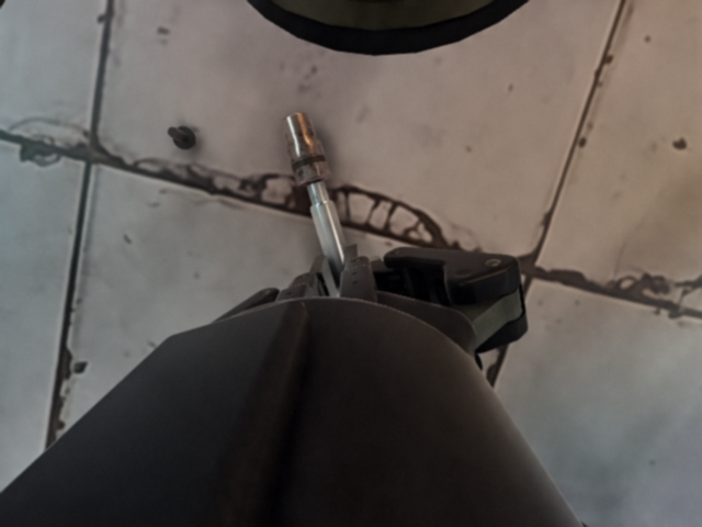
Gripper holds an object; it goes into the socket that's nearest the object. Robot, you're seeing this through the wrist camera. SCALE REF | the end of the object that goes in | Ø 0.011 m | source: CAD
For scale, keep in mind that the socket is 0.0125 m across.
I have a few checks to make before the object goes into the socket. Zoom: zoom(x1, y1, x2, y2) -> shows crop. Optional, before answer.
zoom(260, 140, 370, 250)
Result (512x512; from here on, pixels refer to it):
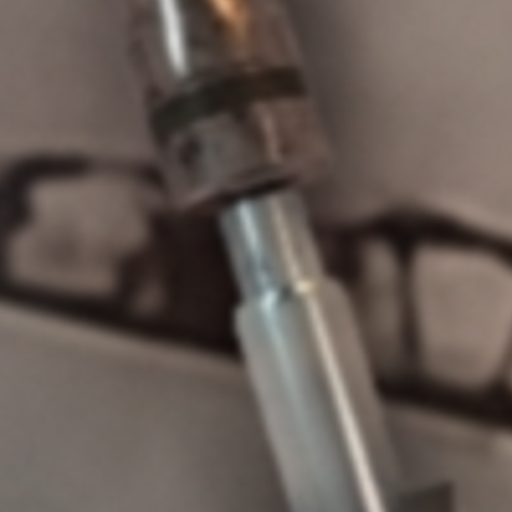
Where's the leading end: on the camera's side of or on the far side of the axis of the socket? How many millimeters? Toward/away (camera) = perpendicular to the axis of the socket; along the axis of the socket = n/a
Unclear from this view: probably between 15 mm to the camera's side and 3 mm to the far side. A closer look or another angle would help.
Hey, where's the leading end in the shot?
(259, 207)
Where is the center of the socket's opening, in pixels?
(255, 191)
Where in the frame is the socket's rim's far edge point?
(257, 198)
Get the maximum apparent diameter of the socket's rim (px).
94
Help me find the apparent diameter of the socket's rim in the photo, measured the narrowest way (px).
15
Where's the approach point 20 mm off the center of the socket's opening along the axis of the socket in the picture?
(302, 337)
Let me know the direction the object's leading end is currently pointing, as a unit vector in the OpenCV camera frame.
[-0.29, -0.95, -0.06]
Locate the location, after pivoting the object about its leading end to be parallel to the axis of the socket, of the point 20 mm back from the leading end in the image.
(307, 354)
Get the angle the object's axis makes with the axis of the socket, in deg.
4
